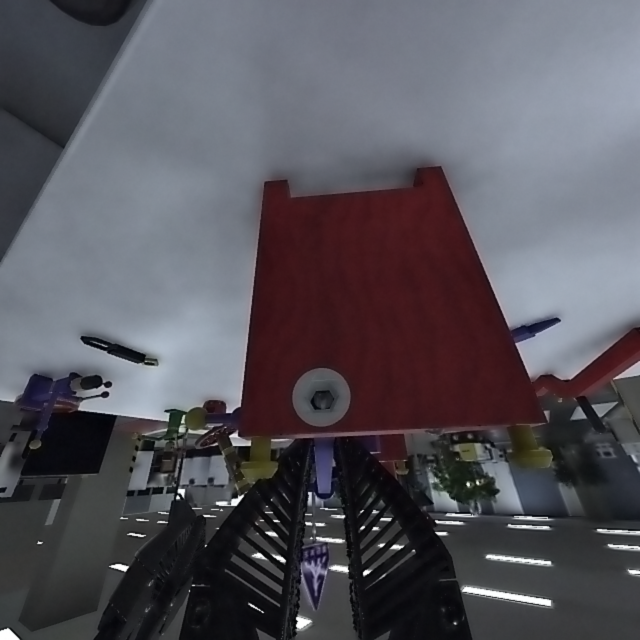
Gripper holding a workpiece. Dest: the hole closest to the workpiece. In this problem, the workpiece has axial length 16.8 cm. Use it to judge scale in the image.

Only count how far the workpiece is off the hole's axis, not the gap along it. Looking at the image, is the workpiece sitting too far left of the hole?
No
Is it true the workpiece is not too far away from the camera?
No
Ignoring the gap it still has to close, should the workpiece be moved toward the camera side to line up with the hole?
Yes
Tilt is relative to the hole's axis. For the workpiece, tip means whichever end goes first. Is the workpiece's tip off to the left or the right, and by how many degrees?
The right, 6°
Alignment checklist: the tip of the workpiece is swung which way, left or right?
right
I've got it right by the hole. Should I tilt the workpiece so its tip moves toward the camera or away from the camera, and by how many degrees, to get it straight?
Tip toward the camera, 10°
